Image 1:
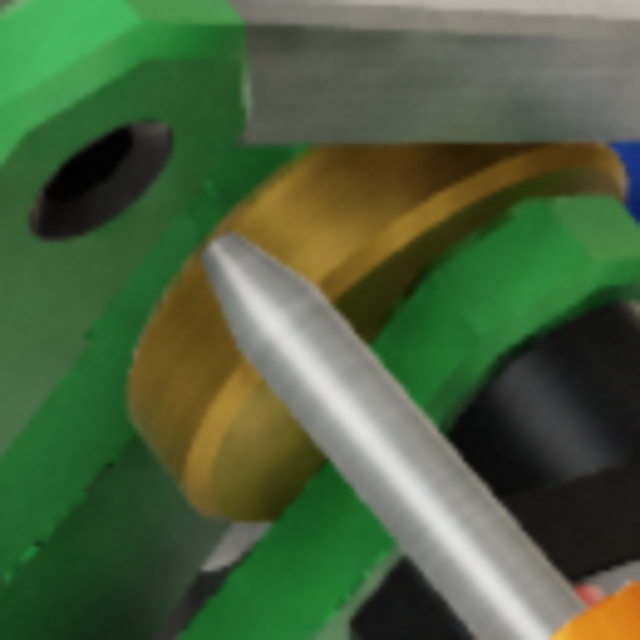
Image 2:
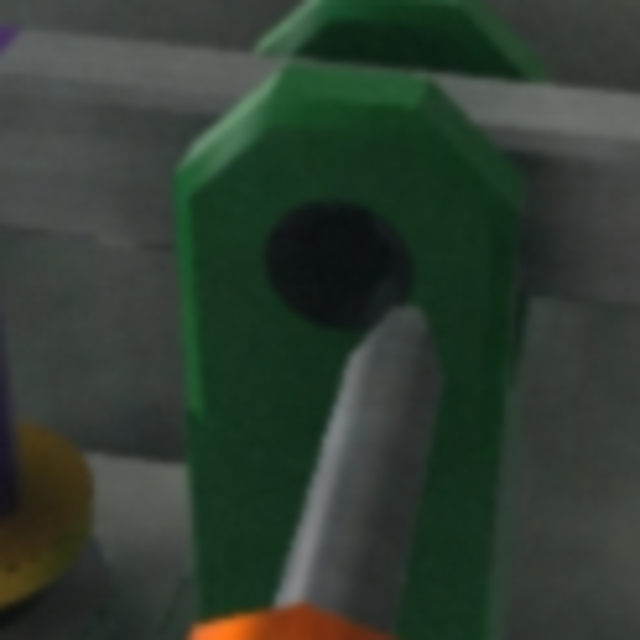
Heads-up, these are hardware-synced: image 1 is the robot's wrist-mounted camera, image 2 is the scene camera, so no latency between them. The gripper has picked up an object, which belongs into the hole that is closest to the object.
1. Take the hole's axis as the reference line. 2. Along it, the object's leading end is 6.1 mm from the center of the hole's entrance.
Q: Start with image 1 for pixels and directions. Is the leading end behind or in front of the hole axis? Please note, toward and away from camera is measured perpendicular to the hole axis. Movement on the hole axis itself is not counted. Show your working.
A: Image 1: leading end at [219, 247], hole at [101, 180]
Image 2: leading end at [408, 324], hole at [338, 266]
Let g be the gap along the axis, d the offset away from image 1's camera, and s the offset to the right in image 1
s ≈ 3.2 mm
In image 1 it looks 7.7 mm out along the axis: 0.9 g + 0.45 d = 7.7
In image 2 it looks 5.6 mm across the axis (right is positive): 0.98 d + 0.22 s = 5.6
Solving: g = 6.1 mm, d = 5.0 mm
Answer: Behind
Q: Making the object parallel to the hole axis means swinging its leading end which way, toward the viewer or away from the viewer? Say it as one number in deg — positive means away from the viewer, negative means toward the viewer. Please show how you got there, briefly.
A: Leading end at [219, 247]
30 mm back along its center line: [529, 619]
If it were straight, that would be at [513, 629]
The difference has a component of 3.1 px away from the viewer
At about 4.59 px/mm, that's 3.1 / 4.59 = 0.7 mm
Its tail end leans asin(0.7 / 30) = 1° that way, so its leading end points toward the viewer
Answer: +1
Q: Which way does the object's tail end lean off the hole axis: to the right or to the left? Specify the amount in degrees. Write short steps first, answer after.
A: Leading end at [219, 247]
30 mm back along its center line: [529, 619]
If it were straight, that would be at [513, 629]
The difference has a component of 19.2 px to the right
At about 17.56 px/mm, that's 19.2 / 17.56 = 1.1 mm
Its tail end leans asin(1.1 / 30) = 2° that way, so its leading end points to the left
Answer: Right, 2°
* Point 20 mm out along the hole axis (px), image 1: [287, 427]
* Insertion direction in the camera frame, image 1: [-0.57, -0.67, 0.47]
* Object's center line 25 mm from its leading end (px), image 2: [340, 591]
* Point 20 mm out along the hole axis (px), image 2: [264, 446]
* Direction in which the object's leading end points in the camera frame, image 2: [0.13, -0.49, 0.86]
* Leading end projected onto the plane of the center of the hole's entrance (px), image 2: [423, 274]
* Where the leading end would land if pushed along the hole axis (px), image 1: [164, 177]
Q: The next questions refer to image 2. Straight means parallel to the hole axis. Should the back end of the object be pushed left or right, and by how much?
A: Left, 2°
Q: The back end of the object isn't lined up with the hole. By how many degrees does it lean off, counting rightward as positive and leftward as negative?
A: +2°
